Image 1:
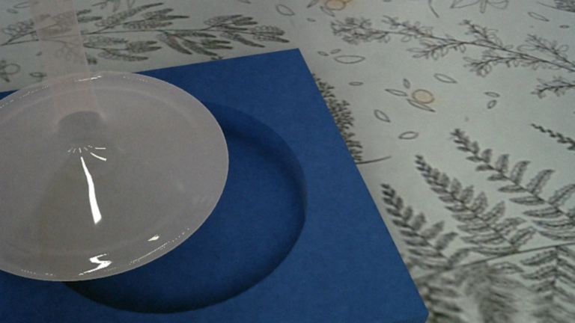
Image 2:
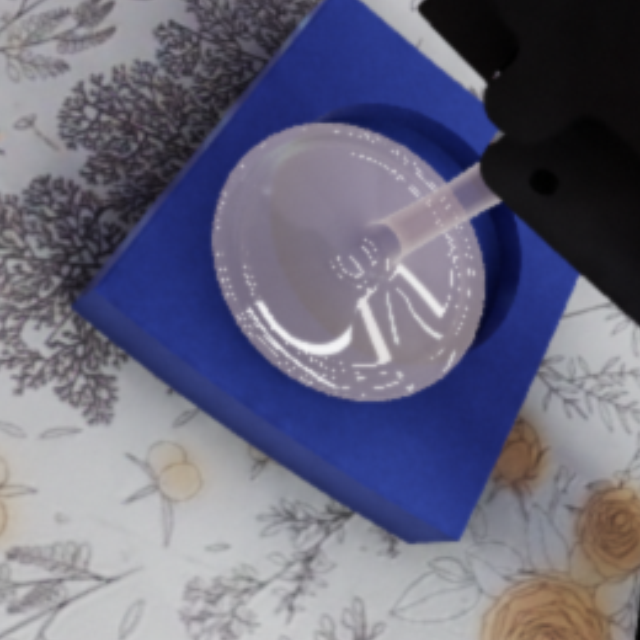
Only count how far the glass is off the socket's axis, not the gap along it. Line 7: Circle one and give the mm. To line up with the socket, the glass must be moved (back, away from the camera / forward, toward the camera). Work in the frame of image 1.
Forward, toward the camera, 8 mm

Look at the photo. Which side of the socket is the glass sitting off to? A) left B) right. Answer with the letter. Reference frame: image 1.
A
